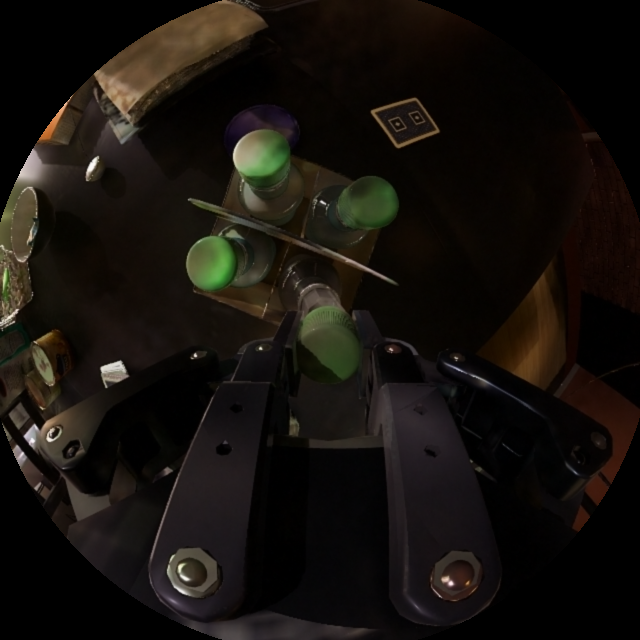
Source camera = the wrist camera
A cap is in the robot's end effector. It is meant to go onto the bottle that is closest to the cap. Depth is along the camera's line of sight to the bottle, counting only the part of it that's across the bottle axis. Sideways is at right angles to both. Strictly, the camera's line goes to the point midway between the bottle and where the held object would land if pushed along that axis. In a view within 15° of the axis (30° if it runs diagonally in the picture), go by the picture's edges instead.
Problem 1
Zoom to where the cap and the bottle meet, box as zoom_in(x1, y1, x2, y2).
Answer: zoom_in(280, 280, 390, 390)
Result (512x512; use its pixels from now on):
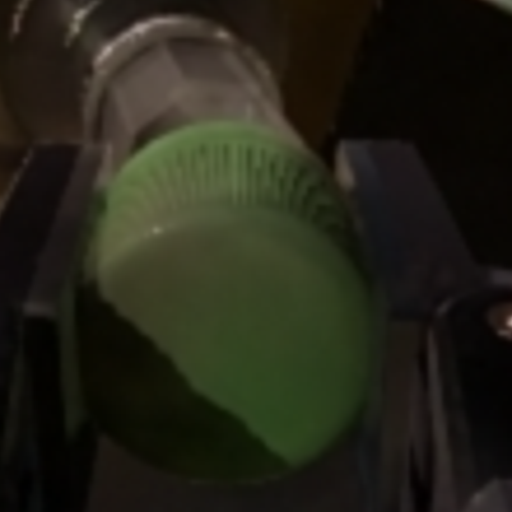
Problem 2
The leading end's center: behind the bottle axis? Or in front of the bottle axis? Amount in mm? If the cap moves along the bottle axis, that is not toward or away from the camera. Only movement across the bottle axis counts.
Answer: behind, 4.0 mm
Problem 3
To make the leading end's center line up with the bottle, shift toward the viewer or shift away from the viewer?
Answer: toward
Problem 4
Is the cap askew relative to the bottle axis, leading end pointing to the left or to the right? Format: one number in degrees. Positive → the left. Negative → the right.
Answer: -9.4
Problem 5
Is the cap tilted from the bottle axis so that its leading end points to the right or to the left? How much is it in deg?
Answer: right, 9.4°
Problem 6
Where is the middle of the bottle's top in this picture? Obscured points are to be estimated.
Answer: (209, 173)
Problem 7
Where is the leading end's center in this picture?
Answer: (225, 244)
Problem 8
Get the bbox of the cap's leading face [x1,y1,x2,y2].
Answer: [96, 120, 354, 357]
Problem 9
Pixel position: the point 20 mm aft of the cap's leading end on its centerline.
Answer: (226, 344)
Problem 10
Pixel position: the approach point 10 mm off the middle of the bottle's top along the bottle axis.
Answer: (226, 207)
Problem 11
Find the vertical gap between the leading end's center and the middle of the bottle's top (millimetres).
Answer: 8.8 mm
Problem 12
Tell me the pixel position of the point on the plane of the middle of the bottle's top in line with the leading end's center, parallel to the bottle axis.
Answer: (211, 212)
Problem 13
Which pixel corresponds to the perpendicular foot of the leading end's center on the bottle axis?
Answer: (224, 203)
